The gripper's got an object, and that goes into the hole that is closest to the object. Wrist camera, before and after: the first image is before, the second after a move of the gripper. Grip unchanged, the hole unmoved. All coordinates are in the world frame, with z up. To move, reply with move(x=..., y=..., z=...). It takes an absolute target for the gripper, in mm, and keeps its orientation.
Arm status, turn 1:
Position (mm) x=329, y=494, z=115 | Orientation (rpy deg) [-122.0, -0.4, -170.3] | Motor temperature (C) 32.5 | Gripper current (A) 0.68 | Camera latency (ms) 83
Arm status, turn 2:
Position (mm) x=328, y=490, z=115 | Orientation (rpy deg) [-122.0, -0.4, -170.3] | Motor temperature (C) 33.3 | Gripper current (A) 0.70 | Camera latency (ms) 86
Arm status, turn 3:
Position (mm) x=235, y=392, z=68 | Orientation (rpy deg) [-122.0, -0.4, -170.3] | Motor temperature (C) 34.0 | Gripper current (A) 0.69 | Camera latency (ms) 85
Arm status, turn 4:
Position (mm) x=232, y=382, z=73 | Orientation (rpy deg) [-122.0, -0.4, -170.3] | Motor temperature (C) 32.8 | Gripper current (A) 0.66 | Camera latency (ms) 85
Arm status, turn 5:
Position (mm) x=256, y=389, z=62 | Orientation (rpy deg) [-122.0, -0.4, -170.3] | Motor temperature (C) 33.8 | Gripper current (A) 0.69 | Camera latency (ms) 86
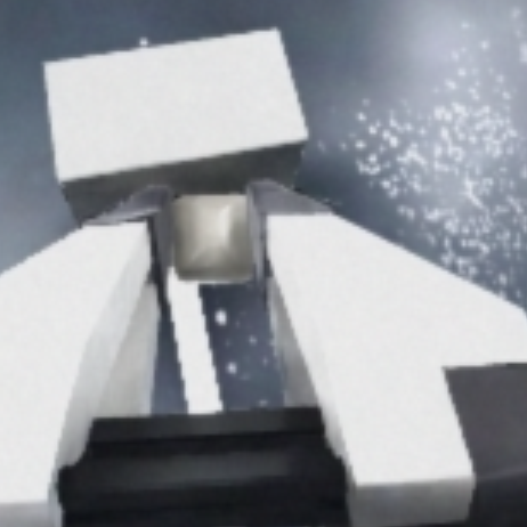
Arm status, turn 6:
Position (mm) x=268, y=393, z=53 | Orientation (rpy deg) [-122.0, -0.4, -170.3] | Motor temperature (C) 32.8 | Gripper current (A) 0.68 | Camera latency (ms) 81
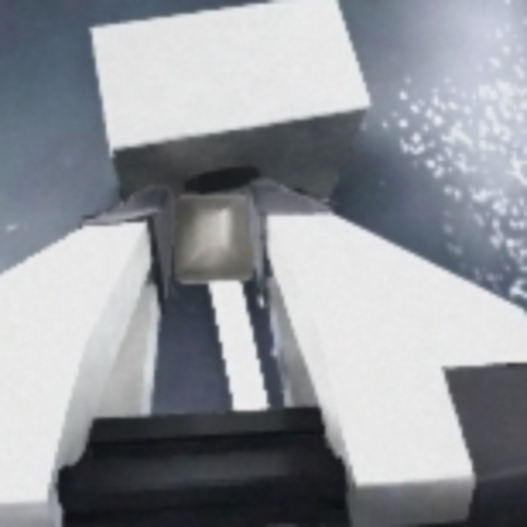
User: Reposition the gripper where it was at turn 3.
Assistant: move(x=235, y=392, z=68)
